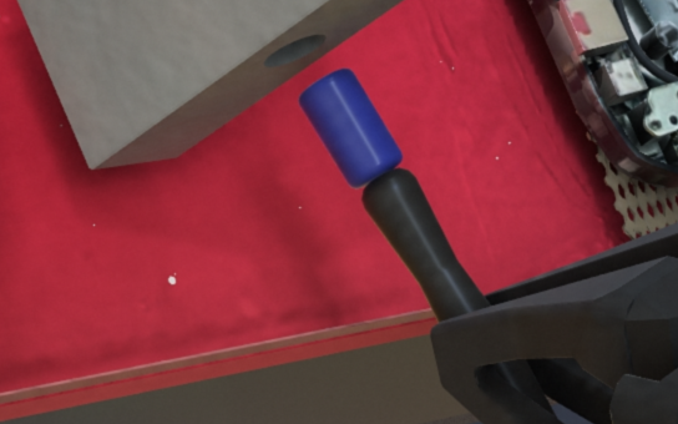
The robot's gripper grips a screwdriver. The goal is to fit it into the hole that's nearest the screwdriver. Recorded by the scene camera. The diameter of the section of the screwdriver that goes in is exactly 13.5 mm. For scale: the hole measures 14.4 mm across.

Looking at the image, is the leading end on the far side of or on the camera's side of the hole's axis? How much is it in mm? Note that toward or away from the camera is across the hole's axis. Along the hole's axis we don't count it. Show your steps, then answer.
Leading end at [321, 81], hole at [294, 50]
Gap along the axis ≈ 7.4 mm
Pushed straight in, it lands at [307, 50]
Its miss has a component of 4.9 px away from the camera
Scale that way ≈ 1.22 px/mm
Offset = 4.9 / 1.22 = 4.0 mm
Answer: 4.0 mm to the far side
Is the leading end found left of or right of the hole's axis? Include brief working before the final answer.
Leading end at [321, 81], hole at [294, 50]
Gap along the axis ≈ 7.4 mm
Pushed straight in, it lands at [307, 50]
Its miss has a component of 11.5 px right
Scale that way ≈ 4.72 px/mm
Offset = 11.5 / 4.72 = 2.4 mm
Answer: Right
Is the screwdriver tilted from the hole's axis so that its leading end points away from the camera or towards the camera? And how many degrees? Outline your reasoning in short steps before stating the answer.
If it were straight, the screwdriver would be seen about 76° from end-on
It's seen about 82° from end-on
Its tail end leans 82 - 76 = 6° away from the camera, so its leading end points towards the camera
Answer: 6 degrees towards
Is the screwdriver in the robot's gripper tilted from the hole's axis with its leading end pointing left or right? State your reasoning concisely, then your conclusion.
Leading end at [321, 81]
50 mm back along its center line: [446, 281]
If it were straight, that would be at [419, 294]
The difference has a component of 30.0 px right
At about 4.79 px/mm, that's 30.0 / 4.79 = 6.3 mm
Its tail end leans asin(6.3 / 50) = 7° that way, so its leading end points left
Answer: Left
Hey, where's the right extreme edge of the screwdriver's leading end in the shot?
[348, 64]
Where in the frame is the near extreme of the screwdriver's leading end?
[320, 77]
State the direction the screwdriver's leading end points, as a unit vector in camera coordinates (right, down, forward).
[-0.52, -0.85, 0.08]
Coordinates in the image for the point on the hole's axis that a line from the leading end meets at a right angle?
[309, 82]
